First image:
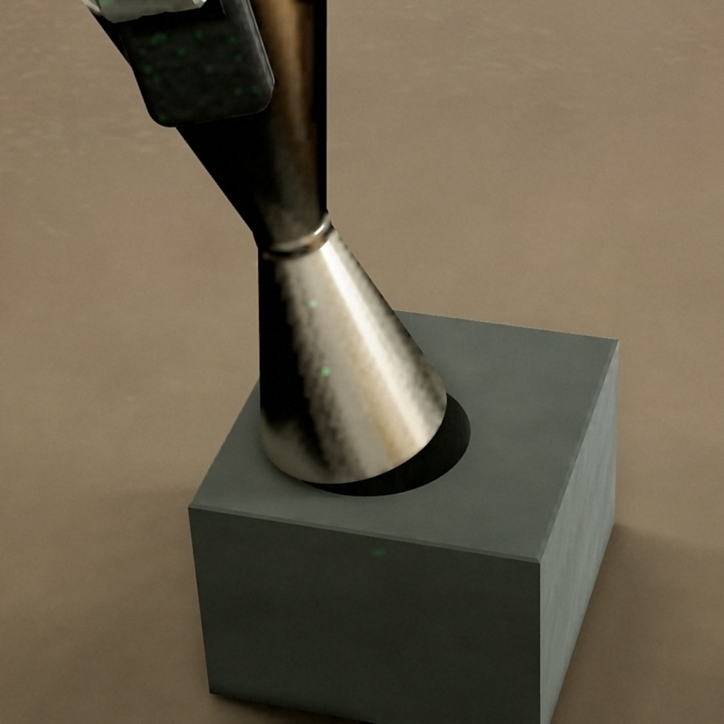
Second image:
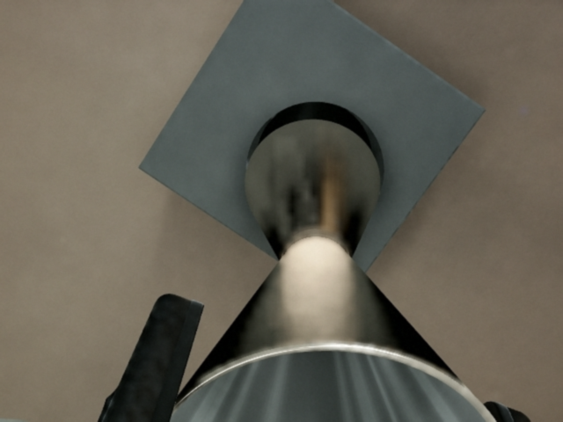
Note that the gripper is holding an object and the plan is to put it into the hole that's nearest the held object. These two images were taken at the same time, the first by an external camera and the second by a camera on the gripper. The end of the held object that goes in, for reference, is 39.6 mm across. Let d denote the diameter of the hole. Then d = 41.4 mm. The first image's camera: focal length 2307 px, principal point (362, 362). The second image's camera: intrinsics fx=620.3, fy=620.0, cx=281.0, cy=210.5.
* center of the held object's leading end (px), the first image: (353, 416)
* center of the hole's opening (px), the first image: (371, 433)
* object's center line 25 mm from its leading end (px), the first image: (324, 326)
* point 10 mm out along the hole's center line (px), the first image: (369, 394)
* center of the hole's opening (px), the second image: (314, 171)
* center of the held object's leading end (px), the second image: (312, 184)
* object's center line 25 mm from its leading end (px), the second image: (313, 218)
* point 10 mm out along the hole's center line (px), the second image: (314, 175)
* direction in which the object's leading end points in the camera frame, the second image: [0.03, -0.38, 0.92]
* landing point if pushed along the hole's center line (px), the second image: (312, 182)
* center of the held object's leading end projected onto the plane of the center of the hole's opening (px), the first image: (354, 434)

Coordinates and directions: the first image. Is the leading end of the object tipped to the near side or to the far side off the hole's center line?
far side

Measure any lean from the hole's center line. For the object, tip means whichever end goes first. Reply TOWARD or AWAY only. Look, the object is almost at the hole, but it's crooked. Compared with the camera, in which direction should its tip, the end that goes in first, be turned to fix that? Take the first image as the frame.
TOWARD

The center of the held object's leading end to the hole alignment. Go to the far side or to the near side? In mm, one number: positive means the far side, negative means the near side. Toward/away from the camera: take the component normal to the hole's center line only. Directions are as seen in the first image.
0

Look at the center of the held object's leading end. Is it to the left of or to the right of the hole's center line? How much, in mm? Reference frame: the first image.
3 mm left

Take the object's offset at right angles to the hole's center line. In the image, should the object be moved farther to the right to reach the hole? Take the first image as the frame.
Yes

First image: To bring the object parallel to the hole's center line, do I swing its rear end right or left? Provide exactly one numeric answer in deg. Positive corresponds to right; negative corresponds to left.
11
